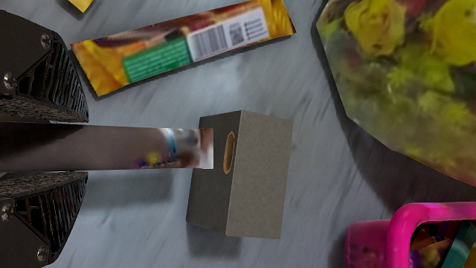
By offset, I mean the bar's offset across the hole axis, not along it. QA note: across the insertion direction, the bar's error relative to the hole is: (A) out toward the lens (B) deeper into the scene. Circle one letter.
A
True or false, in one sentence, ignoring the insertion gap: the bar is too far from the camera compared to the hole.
False, it is not too far from the camera.
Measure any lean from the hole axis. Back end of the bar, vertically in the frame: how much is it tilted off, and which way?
7°, down
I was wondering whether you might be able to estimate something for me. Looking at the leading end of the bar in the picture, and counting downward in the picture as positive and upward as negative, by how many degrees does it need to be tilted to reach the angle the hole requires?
+7°
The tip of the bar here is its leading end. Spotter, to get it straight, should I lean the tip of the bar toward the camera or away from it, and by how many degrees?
Toward the camera, 10°
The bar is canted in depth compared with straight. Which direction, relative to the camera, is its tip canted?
Away from the camera
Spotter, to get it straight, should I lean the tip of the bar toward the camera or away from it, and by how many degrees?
Toward the camera, 10°
